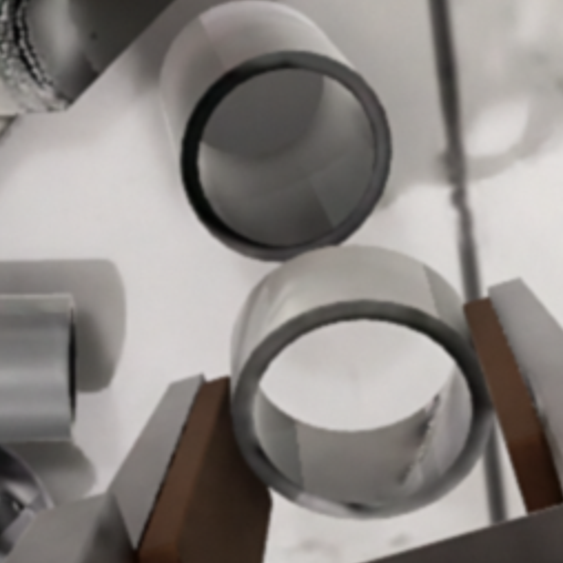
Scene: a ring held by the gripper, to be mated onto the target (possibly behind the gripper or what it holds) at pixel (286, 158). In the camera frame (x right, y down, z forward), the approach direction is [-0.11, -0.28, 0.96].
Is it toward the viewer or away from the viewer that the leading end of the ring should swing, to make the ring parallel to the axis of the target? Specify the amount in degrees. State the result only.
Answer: 3° away
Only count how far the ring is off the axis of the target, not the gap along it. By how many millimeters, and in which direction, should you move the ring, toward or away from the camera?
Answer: 18.2 mm toward the camera
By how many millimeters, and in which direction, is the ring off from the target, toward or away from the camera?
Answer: 18.2 mm away from the camera
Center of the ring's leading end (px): (352, 346)
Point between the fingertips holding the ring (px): (366, 403)
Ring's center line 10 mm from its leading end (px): (359, 389)
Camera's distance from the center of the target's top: 16.5 cm
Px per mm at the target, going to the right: 8.6
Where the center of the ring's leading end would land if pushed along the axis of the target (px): (335, 296)
